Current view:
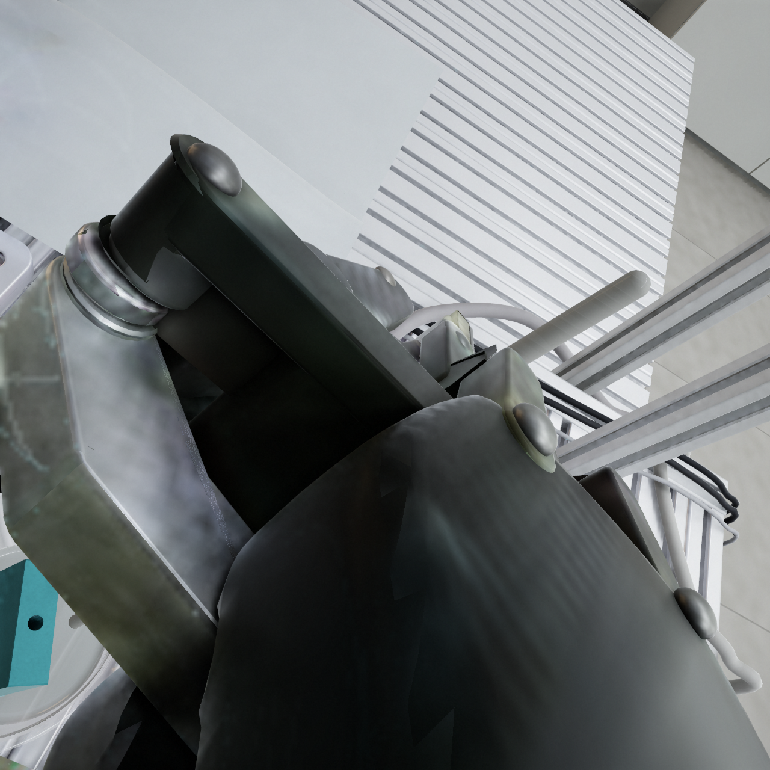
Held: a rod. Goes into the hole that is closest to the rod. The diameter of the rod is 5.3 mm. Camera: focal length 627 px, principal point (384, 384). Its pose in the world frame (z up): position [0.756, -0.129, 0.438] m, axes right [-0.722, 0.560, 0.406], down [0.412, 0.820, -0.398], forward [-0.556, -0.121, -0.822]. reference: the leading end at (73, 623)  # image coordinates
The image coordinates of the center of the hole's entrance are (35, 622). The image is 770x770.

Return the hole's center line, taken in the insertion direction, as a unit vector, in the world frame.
[0.40, -0.18, -0.90]

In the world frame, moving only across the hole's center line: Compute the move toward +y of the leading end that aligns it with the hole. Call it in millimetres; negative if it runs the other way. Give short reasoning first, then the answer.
Move toward the bottom of the picture ≈ -5.1 mm, along [0.24, 0.97, -0.09]
Move further from the camera ≈ -3.4 mm, along [-0.88, 0.18, -0.43]
y: -5.1 × 0.97 + -3.4 × 0.18 = -5.6 mm
Answer: -5.6

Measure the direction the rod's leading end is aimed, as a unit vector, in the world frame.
[0.40, -0.08, -0.92]

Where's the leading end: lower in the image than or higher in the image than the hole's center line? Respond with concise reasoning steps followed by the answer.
Leading end at (73, 623), hole at (35, 622)
Gap along the axis ≈ 22.8 mm
Pushed straight in, it lands at (46, 632)
Its miss has a component of 12.5 px toward the bottom of the picture
Scale that way ≈ 2.43 px/mm
Offset = 12.5 / 2.43 = 5.1 mm
Answer: Lower

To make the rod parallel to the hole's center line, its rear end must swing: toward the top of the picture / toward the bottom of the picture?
Down

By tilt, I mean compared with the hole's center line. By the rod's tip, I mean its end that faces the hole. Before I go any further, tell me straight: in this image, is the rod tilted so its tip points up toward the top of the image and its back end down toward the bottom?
No

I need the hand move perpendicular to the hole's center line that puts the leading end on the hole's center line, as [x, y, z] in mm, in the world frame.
[1.7, -5.6, 1.9]

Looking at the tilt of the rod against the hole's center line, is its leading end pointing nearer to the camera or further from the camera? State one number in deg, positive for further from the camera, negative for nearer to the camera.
2

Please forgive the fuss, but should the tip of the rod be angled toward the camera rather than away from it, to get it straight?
Yes

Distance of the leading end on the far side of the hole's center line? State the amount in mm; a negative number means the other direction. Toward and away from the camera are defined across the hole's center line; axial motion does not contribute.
3.4

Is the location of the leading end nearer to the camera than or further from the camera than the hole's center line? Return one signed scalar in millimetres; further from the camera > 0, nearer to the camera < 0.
3.4
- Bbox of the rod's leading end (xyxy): [66, 617, 79, 629]
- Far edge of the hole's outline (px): (43, 620)
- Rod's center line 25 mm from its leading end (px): (101, 606)
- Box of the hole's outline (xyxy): [27, 615, 43, 630]
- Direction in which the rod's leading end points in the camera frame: [-0.70, 0.47, 0.54]
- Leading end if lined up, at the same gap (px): (61, 613)
